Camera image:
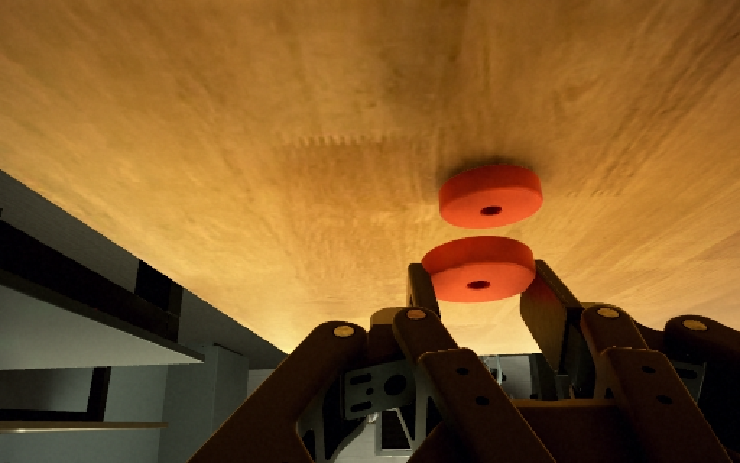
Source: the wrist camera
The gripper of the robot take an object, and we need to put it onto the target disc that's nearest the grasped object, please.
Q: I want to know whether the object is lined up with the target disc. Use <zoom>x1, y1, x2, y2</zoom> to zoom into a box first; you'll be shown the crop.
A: <zoom>300, 70, 590, 360</zoom>
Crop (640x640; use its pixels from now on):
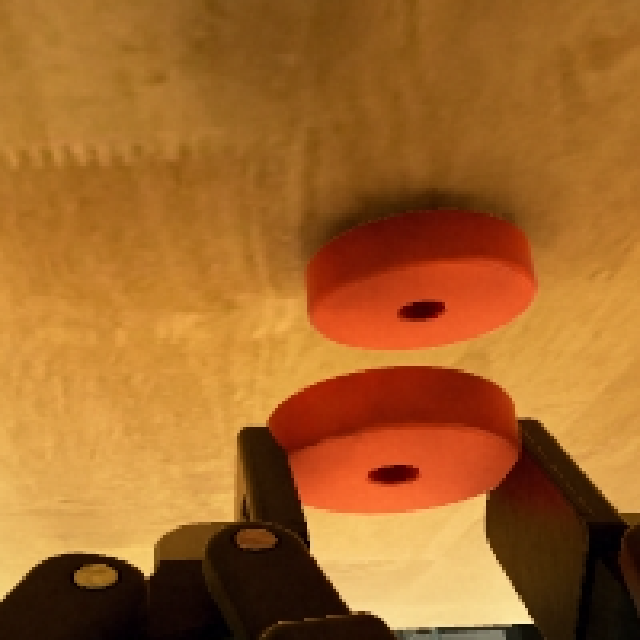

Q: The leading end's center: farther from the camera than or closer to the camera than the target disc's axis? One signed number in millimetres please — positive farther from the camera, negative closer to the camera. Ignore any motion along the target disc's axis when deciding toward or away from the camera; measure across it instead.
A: -9

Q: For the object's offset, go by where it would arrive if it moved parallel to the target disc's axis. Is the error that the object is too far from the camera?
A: No

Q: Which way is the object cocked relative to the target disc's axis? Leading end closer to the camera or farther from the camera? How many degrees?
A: Farther, 6°

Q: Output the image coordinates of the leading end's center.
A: (386, 417)

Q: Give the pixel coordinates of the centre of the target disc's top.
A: (421, 311)

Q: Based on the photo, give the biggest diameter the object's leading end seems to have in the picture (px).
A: 249 px

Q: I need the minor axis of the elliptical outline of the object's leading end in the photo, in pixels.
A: 98 px

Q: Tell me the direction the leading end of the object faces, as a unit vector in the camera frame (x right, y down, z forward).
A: [-0.01, -0.89, 0.46]

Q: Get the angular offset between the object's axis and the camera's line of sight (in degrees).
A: 66°

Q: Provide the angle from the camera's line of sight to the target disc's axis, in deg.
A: 67°

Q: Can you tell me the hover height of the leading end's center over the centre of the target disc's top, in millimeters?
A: 21 mm

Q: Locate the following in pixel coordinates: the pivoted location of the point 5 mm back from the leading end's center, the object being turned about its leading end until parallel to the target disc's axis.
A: (390, 448)

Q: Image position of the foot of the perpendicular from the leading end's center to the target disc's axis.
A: (438, 430)

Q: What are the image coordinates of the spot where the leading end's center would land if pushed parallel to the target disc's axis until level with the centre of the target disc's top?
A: (372, 295)
